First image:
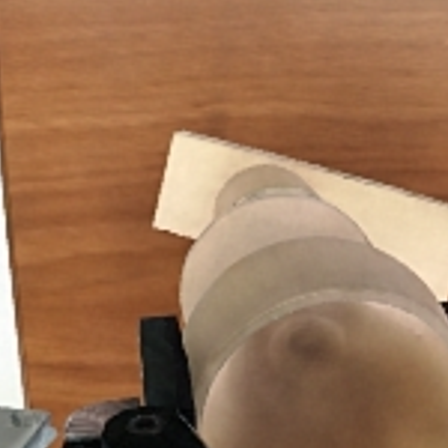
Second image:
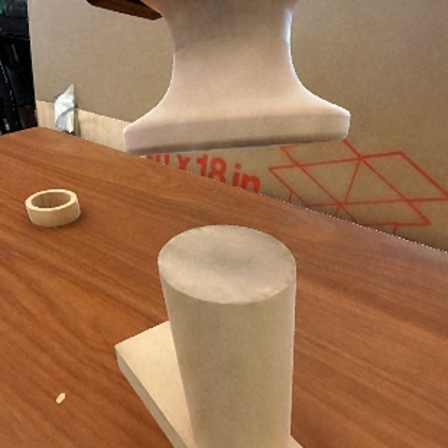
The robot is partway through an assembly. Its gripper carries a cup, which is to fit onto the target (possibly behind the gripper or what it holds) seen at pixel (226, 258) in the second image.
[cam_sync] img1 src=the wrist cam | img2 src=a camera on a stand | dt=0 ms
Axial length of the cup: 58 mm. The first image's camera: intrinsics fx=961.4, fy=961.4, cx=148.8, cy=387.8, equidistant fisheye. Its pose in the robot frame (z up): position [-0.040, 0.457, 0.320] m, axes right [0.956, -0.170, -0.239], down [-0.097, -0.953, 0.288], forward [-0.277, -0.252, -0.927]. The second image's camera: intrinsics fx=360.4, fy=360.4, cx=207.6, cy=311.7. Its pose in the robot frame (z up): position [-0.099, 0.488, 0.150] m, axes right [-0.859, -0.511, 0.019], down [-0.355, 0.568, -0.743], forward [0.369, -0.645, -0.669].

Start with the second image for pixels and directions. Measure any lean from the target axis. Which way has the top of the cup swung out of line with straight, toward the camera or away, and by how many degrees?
Away from the camera, 18°
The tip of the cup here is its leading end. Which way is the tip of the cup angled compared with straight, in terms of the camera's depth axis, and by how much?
Toward the camera, 18°
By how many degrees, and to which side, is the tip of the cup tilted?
6° to the right
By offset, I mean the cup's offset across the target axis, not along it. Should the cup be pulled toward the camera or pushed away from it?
pulled
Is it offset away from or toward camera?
Away
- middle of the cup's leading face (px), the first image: (279,287)
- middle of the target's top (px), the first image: (280,254)
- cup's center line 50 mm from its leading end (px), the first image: (328,404)
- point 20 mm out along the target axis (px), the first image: (270,269)
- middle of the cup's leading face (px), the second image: (233,149)
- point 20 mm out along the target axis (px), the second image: (232,169)
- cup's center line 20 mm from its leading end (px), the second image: (229,20)
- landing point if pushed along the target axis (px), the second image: (227,249)
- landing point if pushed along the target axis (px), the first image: (290,268)
